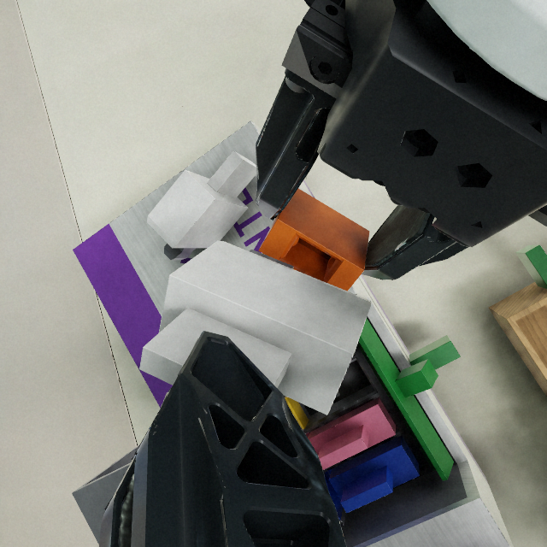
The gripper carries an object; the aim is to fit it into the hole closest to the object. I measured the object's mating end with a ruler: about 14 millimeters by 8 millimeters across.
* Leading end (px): (272, 265)
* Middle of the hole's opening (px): (310, 259)
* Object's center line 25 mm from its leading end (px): (239, 300)
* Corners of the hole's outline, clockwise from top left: (296, 235), (340, 261), (323, 282), (281, 258)
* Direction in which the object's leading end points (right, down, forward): [0.33, -0.37, 0.87]
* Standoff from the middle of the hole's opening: 11 mm
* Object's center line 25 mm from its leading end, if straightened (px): (250, 315)
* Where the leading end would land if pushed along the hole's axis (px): (280, 247)
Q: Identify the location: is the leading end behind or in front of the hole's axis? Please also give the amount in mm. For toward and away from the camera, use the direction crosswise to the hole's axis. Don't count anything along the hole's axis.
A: 0 mm
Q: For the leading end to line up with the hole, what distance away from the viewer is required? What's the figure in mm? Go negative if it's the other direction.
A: 0
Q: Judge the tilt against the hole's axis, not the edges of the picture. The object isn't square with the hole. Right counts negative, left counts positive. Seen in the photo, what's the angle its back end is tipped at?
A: 9°
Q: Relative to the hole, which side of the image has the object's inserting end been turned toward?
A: Right
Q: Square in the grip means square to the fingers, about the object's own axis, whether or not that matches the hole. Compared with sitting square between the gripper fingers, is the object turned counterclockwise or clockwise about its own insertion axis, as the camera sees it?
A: Counterclockwise
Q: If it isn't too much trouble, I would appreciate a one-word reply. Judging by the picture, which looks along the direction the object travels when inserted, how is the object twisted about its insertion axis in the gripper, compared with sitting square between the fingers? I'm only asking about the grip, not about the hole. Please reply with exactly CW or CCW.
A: CCW
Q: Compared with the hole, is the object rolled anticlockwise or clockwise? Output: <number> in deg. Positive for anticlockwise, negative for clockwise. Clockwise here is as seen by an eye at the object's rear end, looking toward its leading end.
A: 14
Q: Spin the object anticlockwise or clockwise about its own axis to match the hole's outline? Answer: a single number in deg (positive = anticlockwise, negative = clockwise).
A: -14
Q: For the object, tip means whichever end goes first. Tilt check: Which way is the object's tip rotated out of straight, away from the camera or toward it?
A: The tip is rotated 8° away from the camera.
